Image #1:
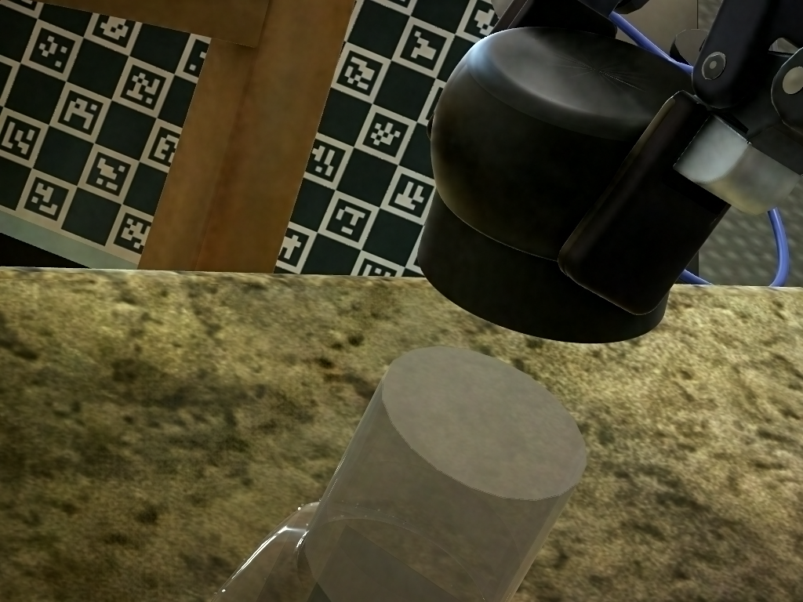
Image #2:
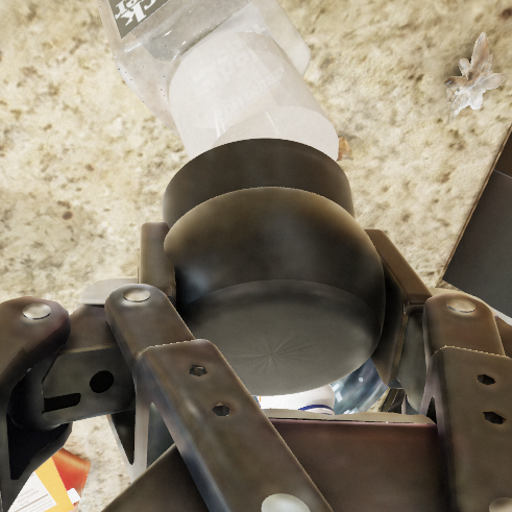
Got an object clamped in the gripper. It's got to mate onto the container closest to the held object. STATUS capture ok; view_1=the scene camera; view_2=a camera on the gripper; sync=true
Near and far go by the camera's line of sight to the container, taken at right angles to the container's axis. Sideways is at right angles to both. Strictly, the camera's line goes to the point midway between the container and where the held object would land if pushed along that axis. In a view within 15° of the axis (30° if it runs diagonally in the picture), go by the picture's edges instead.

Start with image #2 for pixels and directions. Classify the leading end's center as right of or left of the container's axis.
Left

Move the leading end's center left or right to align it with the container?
Right

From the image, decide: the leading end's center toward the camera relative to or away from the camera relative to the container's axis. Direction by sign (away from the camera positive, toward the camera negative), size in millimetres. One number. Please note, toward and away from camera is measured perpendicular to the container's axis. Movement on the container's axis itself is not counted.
-13.0

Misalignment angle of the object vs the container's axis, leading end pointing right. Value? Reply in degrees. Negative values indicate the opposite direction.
13

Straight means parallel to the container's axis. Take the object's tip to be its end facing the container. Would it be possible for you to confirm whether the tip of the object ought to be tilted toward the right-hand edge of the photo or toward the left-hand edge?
It ought to be tilted toward the left-hand edge.
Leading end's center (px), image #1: (541, 280)
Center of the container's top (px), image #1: (485, 420)
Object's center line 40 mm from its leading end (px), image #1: (591, 87)
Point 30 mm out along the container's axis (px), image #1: (549, 301)
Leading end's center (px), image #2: (254, 206)
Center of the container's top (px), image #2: (269, 166)
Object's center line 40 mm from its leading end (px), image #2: (269, 341)
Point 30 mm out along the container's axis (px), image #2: (306, 238)
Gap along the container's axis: 23.7 mm
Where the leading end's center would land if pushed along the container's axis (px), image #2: (228, 149)
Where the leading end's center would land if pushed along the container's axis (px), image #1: (491, 373)

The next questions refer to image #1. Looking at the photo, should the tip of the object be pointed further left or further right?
It should be pointed further left.

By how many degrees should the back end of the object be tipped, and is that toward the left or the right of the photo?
12°, toward the right.
